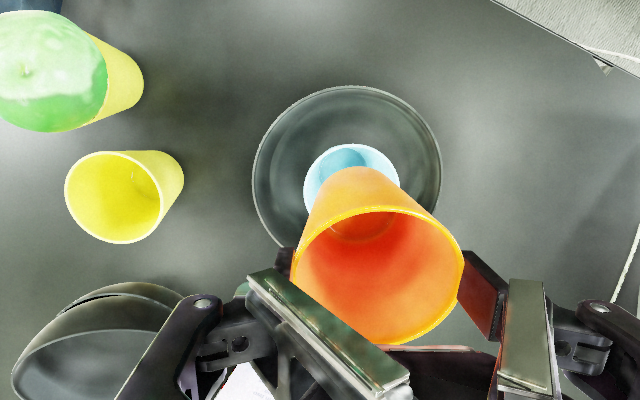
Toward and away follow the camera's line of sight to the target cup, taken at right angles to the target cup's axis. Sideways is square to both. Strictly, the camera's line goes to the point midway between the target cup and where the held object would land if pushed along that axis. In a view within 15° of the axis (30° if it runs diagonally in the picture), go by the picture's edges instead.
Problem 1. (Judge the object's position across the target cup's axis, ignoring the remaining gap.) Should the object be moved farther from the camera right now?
Yes
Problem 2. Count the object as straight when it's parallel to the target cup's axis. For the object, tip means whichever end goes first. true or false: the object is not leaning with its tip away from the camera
true
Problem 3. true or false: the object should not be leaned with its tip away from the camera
false
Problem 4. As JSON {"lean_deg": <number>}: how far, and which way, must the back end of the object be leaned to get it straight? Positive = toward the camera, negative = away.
{"lean_deg": 7.1}
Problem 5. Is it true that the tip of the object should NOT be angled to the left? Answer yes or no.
no
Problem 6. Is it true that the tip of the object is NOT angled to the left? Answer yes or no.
yes
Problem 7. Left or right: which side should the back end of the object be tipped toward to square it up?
Right
